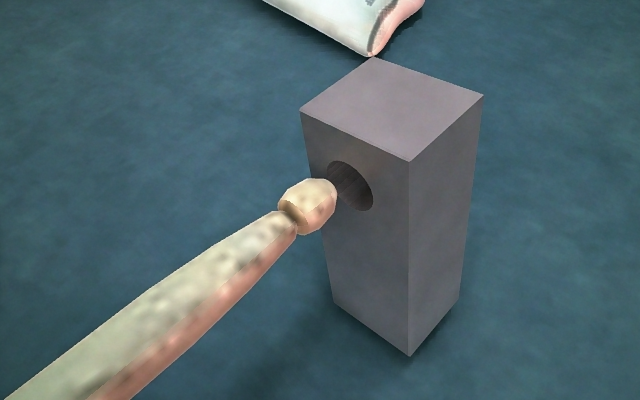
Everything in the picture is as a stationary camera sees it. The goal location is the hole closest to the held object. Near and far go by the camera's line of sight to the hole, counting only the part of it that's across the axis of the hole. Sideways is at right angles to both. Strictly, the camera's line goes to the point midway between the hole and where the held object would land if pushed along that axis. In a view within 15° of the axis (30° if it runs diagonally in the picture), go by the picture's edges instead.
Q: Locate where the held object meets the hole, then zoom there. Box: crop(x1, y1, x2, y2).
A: crop(180, 100, 390, 310)
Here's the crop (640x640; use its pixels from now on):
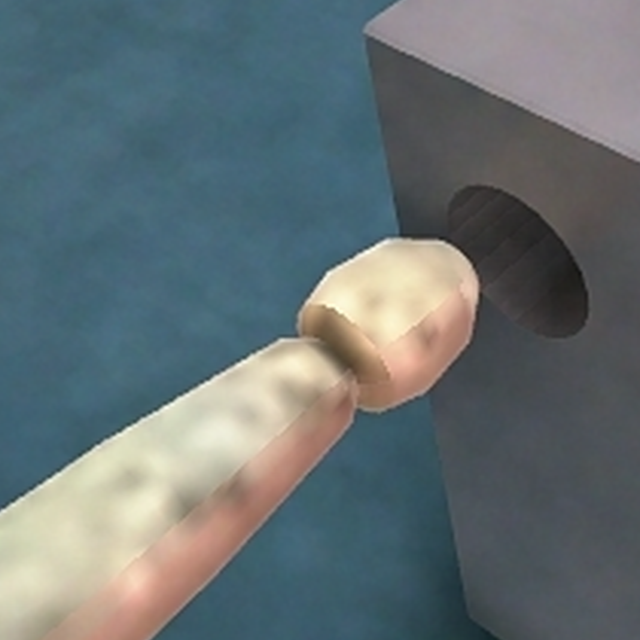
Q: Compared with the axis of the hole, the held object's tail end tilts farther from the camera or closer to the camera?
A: closer
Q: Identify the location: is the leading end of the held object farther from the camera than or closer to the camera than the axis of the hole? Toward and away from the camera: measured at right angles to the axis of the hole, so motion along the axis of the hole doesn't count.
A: farther
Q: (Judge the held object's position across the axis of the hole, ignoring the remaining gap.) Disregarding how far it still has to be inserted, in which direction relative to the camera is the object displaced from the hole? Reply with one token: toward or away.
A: away
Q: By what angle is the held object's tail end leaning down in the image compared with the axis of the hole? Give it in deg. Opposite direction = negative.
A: -1
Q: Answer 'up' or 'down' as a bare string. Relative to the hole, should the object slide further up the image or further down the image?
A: down
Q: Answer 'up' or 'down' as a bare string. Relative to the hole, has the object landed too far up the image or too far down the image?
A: up
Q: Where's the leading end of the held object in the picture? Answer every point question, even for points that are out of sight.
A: (462, 262)
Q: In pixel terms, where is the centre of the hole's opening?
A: (516, 263)
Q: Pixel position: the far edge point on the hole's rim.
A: (481, 291)
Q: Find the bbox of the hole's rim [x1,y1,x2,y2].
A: [447, 184, 589, 338]
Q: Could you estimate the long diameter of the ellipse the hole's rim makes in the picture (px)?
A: 187 px
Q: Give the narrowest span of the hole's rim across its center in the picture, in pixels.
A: 96 px
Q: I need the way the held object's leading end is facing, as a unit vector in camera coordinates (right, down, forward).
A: [0.66, -0.54, 0.51]
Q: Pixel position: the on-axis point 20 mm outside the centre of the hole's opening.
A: (363, 395)
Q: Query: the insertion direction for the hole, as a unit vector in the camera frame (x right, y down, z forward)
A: [0.68, -0.58, 0.46]
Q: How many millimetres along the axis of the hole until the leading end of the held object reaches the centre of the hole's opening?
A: 1.4 mm
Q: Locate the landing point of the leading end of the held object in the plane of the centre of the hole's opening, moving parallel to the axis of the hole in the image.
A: (472, 254)
